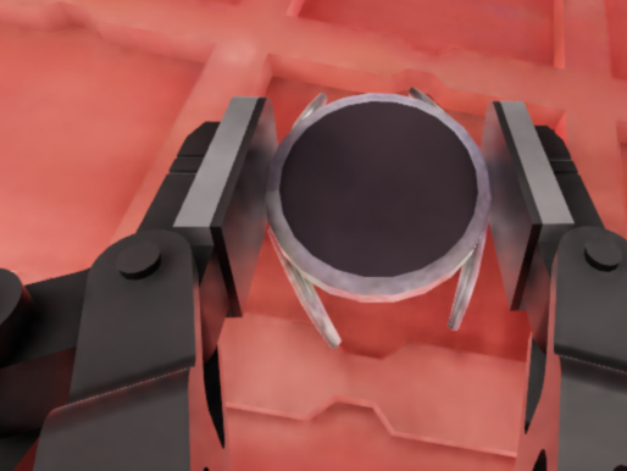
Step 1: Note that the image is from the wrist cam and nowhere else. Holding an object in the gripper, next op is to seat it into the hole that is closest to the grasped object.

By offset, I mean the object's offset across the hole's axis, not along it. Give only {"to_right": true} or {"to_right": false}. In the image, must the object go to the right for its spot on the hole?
{"to_right": true}

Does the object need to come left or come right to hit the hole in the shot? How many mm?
Right, 3.6 mm

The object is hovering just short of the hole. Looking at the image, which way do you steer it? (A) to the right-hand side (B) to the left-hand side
A

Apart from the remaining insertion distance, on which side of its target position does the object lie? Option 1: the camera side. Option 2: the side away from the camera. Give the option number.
1

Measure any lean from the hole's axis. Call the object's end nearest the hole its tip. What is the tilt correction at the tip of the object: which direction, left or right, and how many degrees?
Left, 2°

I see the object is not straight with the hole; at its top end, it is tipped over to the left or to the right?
It is tipped to the left.

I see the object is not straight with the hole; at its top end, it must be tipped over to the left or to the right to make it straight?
It must be tipped to the right.
